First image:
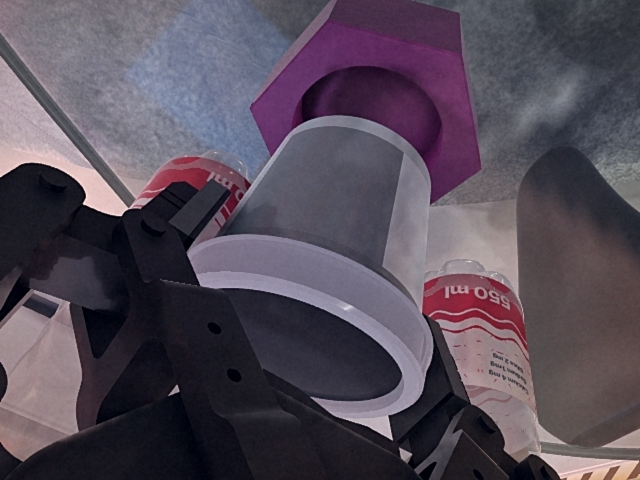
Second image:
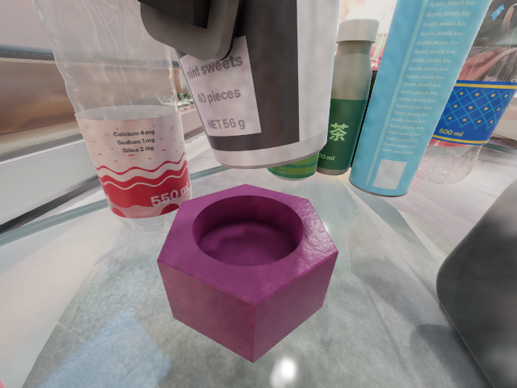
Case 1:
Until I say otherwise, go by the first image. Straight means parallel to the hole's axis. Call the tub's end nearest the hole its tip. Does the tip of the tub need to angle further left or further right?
Further left

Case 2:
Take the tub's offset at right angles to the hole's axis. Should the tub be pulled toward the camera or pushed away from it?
pushed

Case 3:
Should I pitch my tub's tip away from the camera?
Yes.

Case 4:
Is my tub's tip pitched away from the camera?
No.
